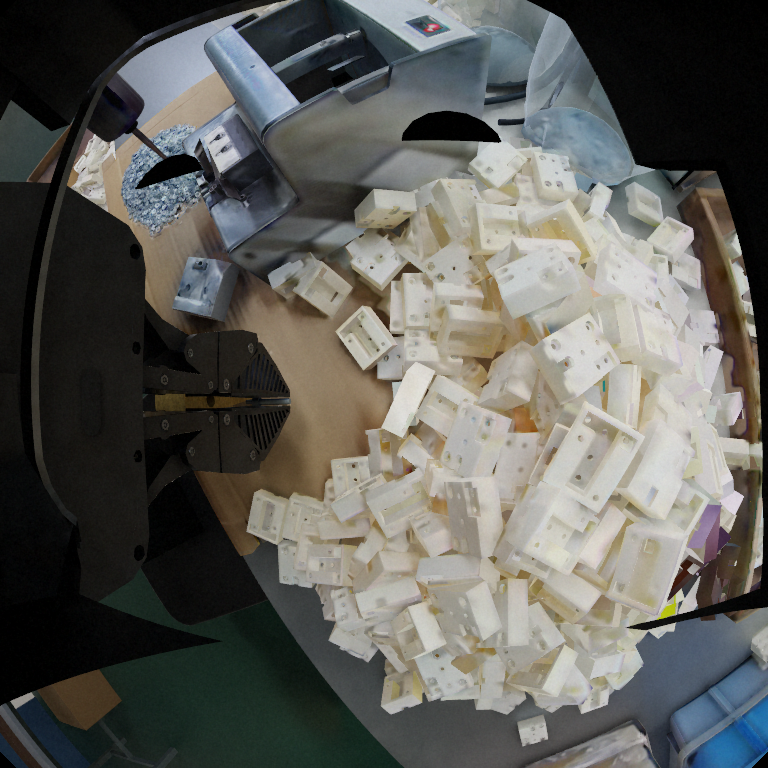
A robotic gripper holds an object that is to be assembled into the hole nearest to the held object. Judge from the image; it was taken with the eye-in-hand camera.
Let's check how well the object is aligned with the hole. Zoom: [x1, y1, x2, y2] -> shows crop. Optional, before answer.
[170, 350, 300, 480]
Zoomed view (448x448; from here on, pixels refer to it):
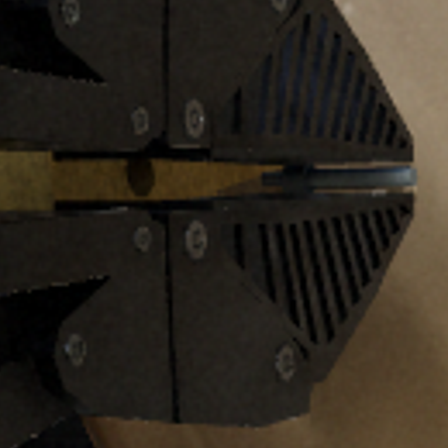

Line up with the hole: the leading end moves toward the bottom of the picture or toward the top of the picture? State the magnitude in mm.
4 mm up

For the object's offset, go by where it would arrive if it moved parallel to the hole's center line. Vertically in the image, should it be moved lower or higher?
Higher

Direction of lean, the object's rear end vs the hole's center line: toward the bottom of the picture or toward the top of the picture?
down

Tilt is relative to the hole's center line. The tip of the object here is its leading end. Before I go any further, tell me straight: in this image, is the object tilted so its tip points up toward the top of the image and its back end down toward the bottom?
Yes

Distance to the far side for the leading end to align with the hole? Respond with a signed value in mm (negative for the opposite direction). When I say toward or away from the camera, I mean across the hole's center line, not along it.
-1
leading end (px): (264, 178)
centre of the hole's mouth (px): (140, 173)
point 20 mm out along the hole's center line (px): (232, 160)
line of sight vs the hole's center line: 55°
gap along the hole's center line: 25 mm
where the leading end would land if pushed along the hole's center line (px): (147, 194)
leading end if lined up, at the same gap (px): (257, 156)
